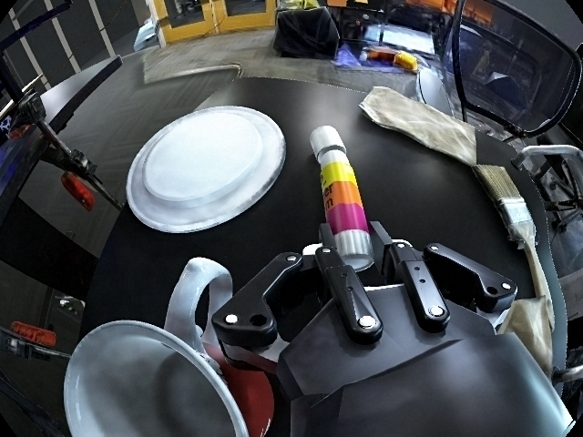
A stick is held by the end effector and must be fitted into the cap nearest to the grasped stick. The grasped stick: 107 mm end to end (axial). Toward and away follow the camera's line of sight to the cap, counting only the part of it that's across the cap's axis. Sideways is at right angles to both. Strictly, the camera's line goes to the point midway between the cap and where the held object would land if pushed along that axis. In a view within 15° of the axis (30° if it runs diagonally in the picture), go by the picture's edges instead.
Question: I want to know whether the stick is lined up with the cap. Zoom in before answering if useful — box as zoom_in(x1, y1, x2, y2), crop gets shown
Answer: zoom_in(260, 80, 420, 240)
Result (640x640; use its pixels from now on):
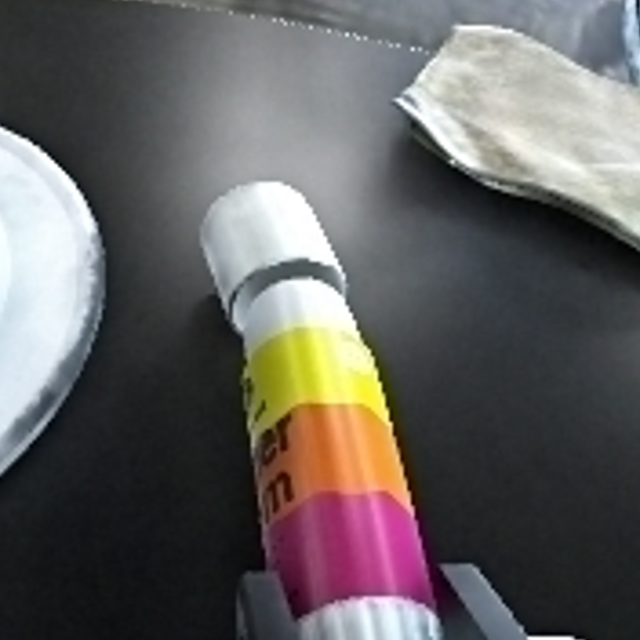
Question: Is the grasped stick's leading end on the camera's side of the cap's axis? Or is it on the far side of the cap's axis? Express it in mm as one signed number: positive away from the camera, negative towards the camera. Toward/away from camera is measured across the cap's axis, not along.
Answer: -3.0
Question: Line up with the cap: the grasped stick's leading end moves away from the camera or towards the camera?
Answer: Away
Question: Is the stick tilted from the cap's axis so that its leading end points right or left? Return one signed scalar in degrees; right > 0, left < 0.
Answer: 7
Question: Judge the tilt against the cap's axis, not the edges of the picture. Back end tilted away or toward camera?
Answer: toward
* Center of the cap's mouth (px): [287, 302]
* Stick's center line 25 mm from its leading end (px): [311, 390]
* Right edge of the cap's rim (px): [341, 280]
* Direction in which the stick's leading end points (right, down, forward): [-0.01, -0.80, 0.60]
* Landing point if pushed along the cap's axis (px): [286, 293]
